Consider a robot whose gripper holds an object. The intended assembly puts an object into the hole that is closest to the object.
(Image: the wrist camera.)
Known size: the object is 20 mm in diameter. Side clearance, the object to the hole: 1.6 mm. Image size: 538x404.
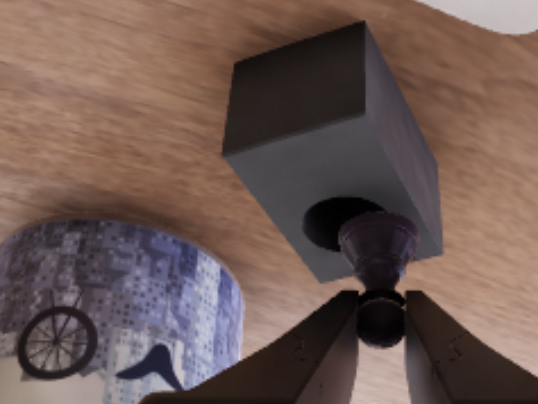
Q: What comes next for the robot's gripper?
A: Shift the object 8 mm left and 4 mm farther from the camera. Then slide it straight in.
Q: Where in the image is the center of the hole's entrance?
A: (346, 225)
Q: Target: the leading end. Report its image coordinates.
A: (378, 236)
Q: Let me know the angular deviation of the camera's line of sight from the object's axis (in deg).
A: 52°
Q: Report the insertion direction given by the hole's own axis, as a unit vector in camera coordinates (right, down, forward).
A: [-0.01, -0.82, 0.57]
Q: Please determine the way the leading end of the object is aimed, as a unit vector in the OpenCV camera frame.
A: [-0.02, -0.82, 0.57]
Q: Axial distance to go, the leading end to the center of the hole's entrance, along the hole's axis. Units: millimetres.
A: 7 mm
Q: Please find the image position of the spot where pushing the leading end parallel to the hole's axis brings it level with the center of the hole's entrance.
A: (378, 214)
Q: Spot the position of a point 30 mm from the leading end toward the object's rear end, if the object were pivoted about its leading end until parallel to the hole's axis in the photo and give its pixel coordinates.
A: (380, 340)
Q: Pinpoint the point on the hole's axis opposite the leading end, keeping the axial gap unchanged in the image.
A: (346, 247)
